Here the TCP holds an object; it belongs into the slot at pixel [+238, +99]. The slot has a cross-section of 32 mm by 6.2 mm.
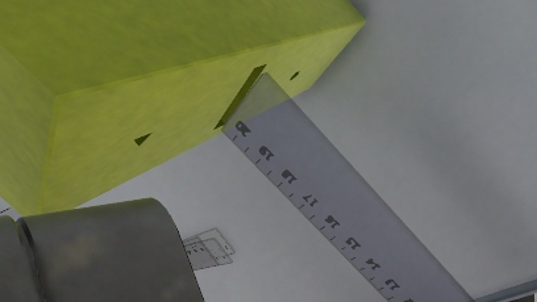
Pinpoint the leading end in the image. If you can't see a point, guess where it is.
(241, 102)

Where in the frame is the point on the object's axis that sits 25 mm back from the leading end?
(300, 165)

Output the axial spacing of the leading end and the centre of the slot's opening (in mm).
4.8

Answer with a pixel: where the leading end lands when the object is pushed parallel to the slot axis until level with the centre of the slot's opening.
(229, 90)

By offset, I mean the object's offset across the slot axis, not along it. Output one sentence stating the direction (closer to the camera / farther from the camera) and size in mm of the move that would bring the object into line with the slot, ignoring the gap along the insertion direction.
Move it 12.3 mm farther from the camera.

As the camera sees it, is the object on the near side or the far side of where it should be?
the near side
